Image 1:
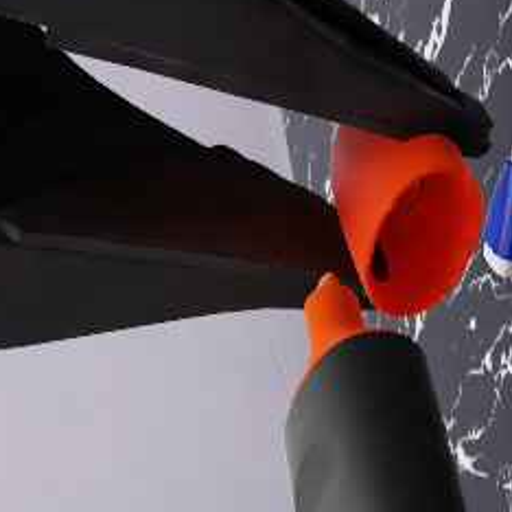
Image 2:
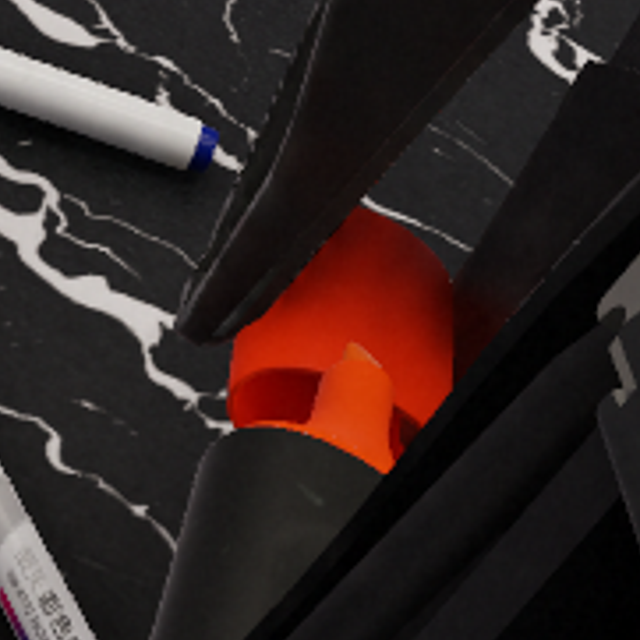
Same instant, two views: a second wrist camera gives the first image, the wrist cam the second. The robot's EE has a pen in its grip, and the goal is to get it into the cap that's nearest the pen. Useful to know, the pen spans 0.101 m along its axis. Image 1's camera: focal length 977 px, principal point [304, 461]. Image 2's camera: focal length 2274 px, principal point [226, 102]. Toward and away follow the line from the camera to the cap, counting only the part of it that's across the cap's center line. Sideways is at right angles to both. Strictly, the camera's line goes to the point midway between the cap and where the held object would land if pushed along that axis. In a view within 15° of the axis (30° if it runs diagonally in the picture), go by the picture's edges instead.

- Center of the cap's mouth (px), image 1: [423, 246]
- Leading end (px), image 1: [325, 277]
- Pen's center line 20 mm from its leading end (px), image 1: [344, 371]
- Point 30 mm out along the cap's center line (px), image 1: [484, 371]
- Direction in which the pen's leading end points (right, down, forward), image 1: [-0.12, -0.75, 0.65]
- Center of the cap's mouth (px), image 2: [336, 438]
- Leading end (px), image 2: [364, 352]
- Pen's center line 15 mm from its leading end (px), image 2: [345, 440]
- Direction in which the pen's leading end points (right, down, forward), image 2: [0.18, -0.50, 0.85]
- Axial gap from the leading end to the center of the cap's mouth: 3 mm
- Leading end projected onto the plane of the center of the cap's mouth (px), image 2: [367, 334]
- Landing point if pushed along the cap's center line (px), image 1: [321, 266]
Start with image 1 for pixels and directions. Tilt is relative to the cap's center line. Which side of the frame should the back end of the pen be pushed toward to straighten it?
Right
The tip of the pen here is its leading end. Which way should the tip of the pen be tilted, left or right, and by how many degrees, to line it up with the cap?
Left, 5 degrees
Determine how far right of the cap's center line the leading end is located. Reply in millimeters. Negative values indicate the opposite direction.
-15
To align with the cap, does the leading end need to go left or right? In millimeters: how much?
15 mm right
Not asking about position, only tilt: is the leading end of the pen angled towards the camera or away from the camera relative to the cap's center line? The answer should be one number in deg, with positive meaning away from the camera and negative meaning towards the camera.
-2
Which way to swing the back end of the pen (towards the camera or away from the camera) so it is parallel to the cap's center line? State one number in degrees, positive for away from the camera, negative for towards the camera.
-2
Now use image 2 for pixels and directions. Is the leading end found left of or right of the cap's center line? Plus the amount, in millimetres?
2 mm right
